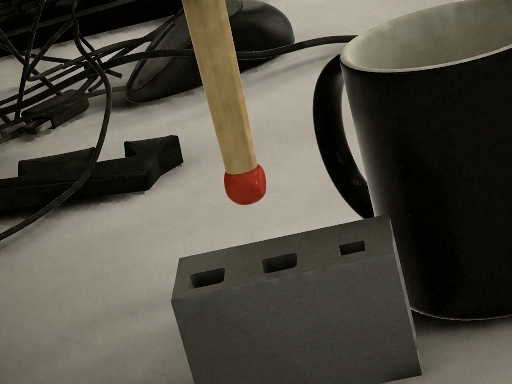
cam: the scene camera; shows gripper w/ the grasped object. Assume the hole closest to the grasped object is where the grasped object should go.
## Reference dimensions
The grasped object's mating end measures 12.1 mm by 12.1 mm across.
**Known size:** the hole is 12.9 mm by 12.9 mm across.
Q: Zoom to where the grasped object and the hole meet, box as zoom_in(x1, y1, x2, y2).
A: zoom_in(150, 60, 410, 320)
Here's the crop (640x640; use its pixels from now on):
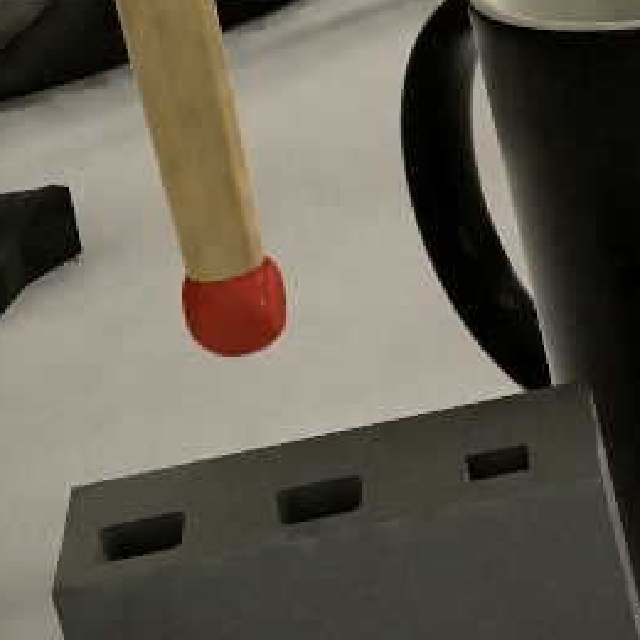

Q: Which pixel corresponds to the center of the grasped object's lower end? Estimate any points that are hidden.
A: [244, 345]

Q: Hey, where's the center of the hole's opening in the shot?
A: [317, 500]

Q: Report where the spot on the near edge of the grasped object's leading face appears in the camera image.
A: [248, 361]

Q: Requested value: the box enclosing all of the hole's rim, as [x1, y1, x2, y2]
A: [271, 473, 361, 528]

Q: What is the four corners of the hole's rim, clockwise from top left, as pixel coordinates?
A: [274, 491], [361, 473], [361, 509], [271, 528]

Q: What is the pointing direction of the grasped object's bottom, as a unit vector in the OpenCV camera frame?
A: [0.20, 0.90, 0.39]

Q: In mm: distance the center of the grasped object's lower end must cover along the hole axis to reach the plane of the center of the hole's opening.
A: 27.8 mm

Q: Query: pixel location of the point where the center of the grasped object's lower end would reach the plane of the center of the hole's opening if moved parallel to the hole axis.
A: [291, 525]

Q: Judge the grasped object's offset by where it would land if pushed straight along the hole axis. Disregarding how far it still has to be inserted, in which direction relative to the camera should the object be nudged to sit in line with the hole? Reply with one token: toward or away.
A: away

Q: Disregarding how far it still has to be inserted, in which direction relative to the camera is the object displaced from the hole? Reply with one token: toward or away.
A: toward

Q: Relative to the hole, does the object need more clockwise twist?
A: No.

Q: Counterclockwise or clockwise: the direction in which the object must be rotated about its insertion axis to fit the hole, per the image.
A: counterclockwise

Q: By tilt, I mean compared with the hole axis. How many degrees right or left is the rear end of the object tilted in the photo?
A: 1.5° right.

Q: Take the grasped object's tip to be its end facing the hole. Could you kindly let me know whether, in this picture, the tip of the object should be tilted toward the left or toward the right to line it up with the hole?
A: The tip should be tilted toward the right.
